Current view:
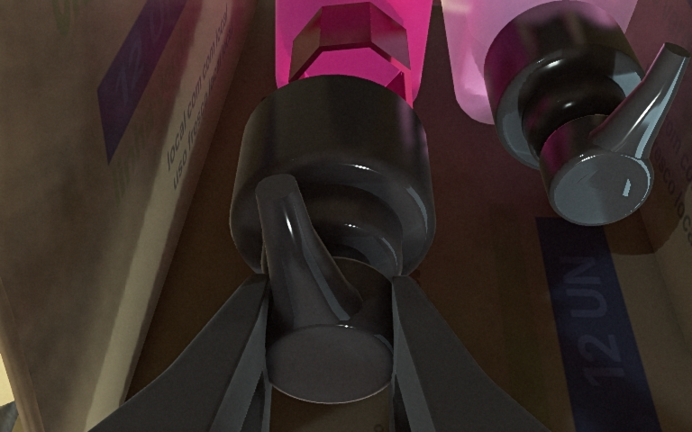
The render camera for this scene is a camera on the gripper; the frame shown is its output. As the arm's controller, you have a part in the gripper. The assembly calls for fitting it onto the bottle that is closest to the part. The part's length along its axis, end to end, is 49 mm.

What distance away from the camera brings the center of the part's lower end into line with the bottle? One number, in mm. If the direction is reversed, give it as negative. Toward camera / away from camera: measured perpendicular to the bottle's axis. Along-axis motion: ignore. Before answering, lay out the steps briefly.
Leading end at (334, 153), bottle at (351, 97)
Gap along the axis ≈ 32.1 mm
Pushed straight on, it lands at (337, 66)
Its miss has a component of 30.9 px toward the camera
Scale that way ≈ 3.83 px/mm
Offset = 30.9 / 3.83 = 8.1 mm
=> 8.1

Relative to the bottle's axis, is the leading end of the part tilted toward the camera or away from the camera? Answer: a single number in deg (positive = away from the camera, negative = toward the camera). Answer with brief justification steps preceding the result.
Leading end at (334, 153)
30 mm back along its center line: (331, 268)
If it were straight, that would be at (330, 265)
The difference has a component of 3.7 px away from the camera
At about 4.35 px/mm, that's 3.7 / 4.35 = 0.9 mm
Its back end leans asin(0.9 / 30) = 2° that way, so its leading end points toward the camera
=> -2
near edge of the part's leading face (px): (335, 74)
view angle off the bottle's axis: 33 degrees
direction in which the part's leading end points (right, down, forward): [0.00, -0.68, 0.73]
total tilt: 2 degrees
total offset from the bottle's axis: 8.7 mm
